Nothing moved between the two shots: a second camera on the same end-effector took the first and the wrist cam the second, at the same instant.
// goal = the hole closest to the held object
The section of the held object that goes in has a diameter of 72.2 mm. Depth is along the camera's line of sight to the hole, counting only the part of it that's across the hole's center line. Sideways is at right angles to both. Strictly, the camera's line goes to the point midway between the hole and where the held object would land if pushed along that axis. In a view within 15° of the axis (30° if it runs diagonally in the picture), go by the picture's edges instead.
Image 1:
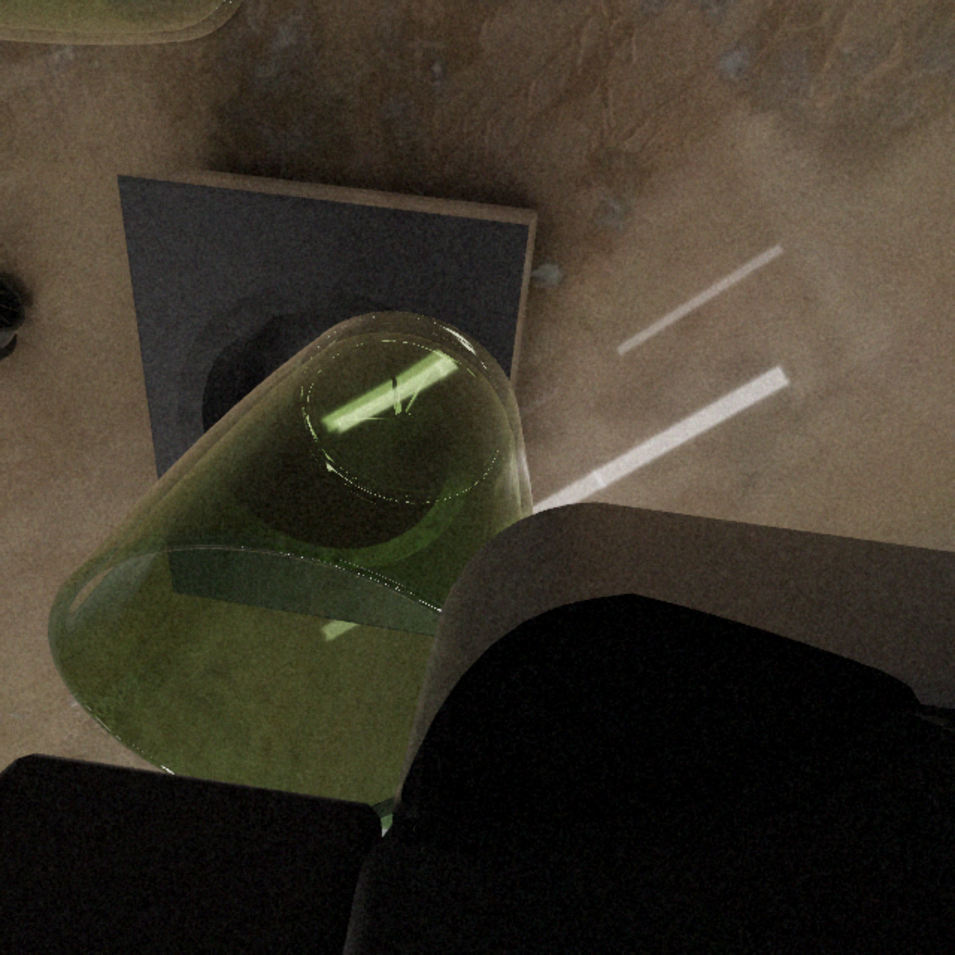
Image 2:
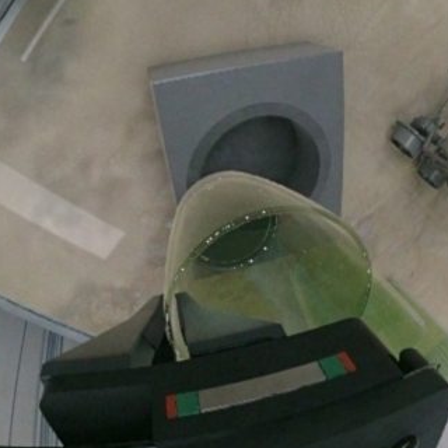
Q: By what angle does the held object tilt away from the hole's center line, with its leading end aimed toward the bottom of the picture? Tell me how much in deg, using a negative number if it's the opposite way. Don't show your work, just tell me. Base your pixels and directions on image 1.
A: -12
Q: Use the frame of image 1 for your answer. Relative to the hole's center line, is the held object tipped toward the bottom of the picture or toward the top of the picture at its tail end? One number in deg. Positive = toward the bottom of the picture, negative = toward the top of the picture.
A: 12
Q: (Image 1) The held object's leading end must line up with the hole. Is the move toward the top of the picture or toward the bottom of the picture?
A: down
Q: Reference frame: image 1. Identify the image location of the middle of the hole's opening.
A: (324, 440)
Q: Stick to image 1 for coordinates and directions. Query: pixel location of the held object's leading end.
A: (407, 414)
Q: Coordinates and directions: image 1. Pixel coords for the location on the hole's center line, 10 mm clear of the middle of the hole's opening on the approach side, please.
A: (312, 453)
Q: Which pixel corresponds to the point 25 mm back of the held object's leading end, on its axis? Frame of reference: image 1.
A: (385, 470)
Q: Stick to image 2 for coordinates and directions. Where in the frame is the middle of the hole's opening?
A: (262, 177)
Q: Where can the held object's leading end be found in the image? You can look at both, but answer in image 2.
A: (227, 221)
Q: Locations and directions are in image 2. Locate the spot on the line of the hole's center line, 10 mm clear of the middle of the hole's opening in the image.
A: (268, 184)
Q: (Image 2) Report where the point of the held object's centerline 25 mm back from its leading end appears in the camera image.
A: (237, 239)
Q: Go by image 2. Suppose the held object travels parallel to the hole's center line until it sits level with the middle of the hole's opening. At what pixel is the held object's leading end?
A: (222, 211)
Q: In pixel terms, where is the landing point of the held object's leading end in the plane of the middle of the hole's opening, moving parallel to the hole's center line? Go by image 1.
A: (416, 400)
